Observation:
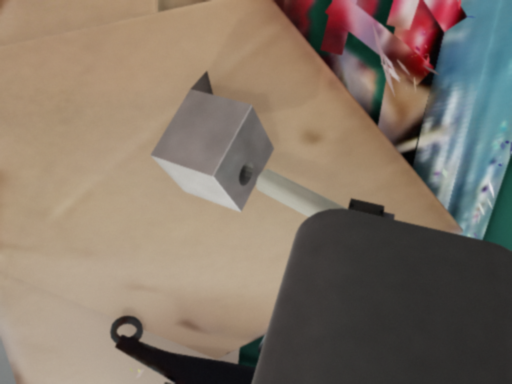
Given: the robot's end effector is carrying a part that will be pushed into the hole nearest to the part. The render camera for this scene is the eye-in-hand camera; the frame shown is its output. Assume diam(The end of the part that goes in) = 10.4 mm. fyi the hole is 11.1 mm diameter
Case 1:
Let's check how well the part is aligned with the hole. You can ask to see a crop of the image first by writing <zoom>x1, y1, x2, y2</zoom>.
<zoom>220, 140, 340, 260</zoom>
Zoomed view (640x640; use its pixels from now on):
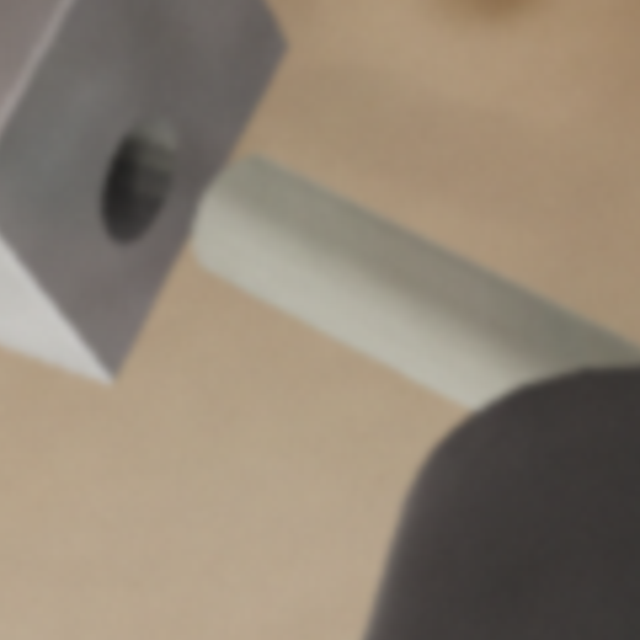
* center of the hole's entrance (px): [139, 179]
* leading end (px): [223, 206]
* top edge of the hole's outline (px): [160, 114]
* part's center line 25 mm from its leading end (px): [474, 336]
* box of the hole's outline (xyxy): [102, 113, 175, 244]
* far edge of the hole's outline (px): [169, 189]
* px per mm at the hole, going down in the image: 12.0
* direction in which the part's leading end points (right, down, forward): [-0.79, -0.43, 0.43]
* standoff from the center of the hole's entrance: 5.8 mm
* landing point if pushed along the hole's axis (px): [165, 187]
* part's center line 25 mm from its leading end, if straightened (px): [491, 293]
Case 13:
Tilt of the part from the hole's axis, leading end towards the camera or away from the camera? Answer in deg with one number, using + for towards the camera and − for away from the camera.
0
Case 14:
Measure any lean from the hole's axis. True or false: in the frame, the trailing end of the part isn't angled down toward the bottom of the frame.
False
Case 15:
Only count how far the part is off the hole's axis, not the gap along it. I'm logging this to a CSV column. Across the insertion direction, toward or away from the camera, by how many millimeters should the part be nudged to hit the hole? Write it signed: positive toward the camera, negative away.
4.8
